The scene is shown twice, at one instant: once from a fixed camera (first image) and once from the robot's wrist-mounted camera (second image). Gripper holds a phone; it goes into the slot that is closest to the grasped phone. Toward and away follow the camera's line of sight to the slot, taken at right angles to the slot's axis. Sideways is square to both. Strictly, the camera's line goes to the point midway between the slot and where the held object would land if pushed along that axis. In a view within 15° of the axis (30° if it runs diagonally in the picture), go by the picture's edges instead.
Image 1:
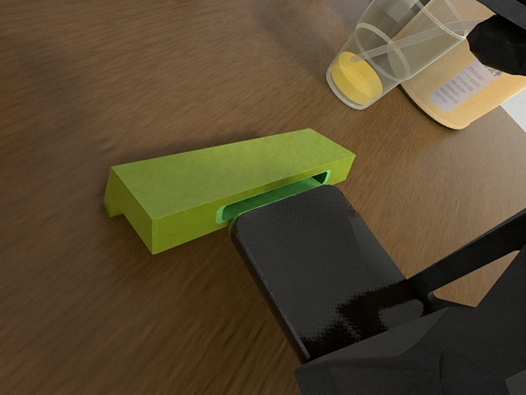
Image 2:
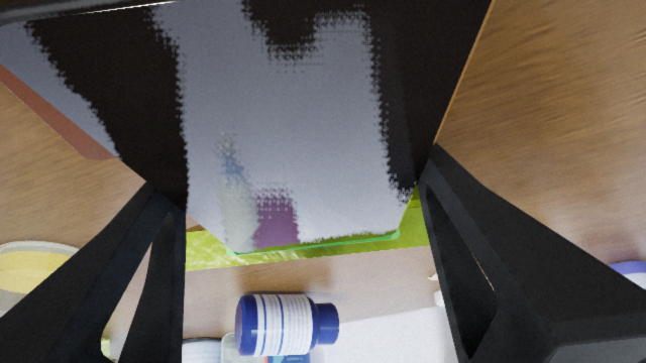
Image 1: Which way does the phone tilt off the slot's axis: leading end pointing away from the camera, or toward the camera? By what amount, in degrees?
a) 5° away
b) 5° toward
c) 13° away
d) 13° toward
d
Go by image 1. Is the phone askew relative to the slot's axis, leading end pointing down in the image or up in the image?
up
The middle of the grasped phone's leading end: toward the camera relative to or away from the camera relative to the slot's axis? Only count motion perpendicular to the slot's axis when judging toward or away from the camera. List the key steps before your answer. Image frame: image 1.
Leading end at (284, 200), slot at (281, 193)
Gap along the axis ≈ 4.3 mm
Pushed straight in, it lands at (278, 195)
Its miss has a component of 1.0 px toward the camera
Scale that way ≈ 1.0 px/mm
Offset = 1.0 / 1.0 = 1.0 mm
=> toward
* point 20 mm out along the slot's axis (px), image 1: (309, 215)
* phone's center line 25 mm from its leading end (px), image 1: (311, 241)
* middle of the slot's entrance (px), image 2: (311, 237)
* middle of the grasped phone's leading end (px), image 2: (314, 236)
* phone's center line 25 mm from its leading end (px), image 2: (310, 222)
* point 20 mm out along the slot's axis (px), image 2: (308, 244)
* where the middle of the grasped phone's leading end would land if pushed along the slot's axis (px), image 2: (315, 235)
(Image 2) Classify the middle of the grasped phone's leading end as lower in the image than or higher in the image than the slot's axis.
higher
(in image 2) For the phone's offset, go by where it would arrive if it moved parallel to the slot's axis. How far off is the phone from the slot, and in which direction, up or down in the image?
1.0 mm up
